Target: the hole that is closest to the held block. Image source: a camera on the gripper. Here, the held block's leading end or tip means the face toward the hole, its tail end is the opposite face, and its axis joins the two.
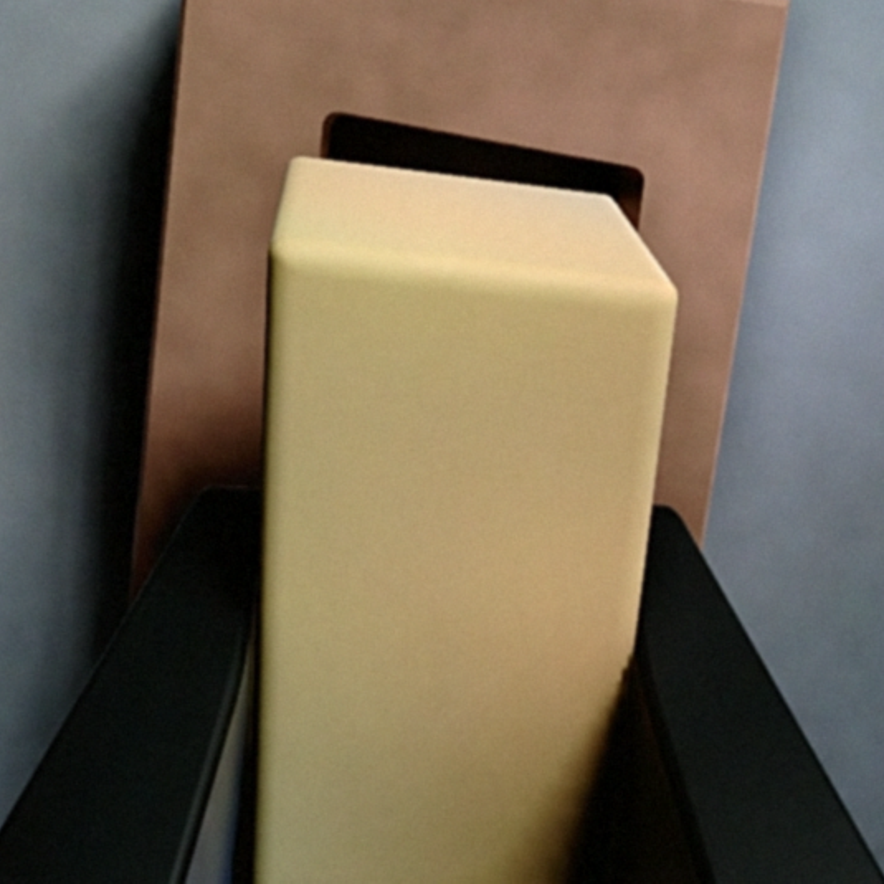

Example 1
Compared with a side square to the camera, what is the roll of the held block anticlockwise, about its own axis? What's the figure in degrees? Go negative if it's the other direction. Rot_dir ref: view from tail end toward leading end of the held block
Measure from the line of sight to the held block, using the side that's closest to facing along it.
-9

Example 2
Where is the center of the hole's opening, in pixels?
x=444, y=525

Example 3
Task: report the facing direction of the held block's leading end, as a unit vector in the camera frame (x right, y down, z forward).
[-0.10, -0.37, 0.92]

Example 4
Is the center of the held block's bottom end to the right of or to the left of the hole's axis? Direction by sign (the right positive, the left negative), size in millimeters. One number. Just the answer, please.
-2

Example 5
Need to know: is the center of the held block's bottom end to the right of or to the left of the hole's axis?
Left

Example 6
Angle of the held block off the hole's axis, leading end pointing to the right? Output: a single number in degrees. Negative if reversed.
-1

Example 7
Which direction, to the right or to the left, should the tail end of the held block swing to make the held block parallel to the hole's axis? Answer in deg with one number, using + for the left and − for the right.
1

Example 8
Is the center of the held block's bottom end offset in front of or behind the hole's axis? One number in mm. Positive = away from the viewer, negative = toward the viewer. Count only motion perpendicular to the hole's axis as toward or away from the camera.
0

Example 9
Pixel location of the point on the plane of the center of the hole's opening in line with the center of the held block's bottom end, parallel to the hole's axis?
x=425, y=525

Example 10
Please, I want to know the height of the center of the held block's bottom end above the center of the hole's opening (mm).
12 mm

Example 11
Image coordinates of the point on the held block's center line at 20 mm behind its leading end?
x=443, y=723

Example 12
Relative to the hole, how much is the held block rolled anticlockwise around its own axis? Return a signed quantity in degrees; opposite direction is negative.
3

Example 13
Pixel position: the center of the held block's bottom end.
x=427, y=567

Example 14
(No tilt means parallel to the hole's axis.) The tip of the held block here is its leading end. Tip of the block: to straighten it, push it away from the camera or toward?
Away

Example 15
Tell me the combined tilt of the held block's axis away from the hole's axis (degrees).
12 degrees
